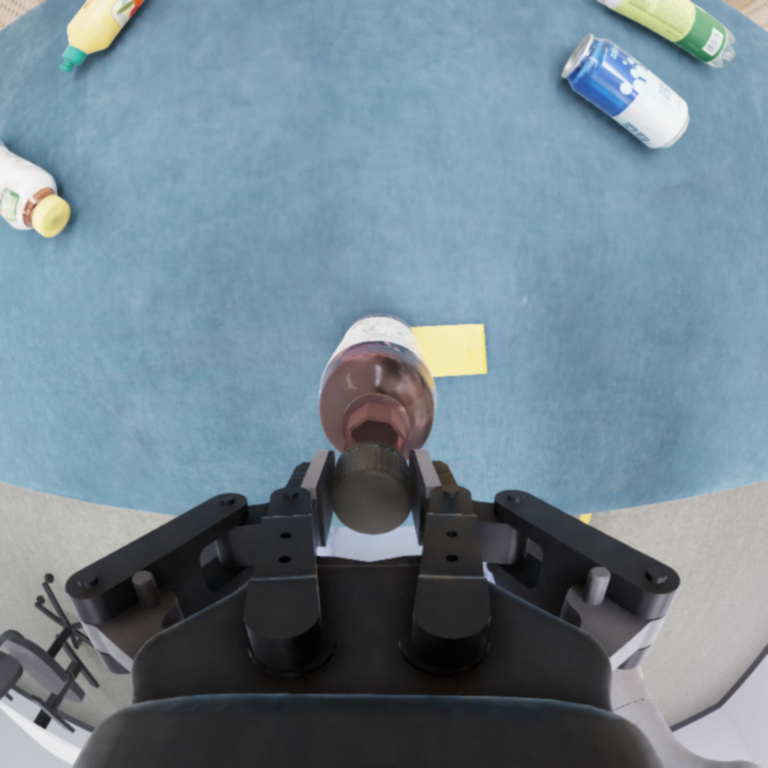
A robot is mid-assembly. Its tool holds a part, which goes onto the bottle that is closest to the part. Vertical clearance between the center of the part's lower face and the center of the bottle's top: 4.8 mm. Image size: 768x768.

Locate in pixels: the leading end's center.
[372, 475]
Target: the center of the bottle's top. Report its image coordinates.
[374, 445]
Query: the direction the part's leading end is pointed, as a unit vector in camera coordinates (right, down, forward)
[-0.02, -0.35, 0.94]
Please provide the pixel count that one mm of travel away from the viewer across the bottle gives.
2.3
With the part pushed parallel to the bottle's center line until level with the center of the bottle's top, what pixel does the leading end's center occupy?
[372, 469]
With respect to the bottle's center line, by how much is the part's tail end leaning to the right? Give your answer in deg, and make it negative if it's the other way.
0.9
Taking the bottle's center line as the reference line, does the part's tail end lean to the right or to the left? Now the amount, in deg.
Right, 0.9°
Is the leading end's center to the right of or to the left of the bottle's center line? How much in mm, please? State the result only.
0 mm
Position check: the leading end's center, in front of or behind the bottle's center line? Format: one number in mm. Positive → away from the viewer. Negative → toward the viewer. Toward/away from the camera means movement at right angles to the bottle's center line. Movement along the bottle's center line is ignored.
11
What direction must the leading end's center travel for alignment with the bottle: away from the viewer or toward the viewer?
Toward
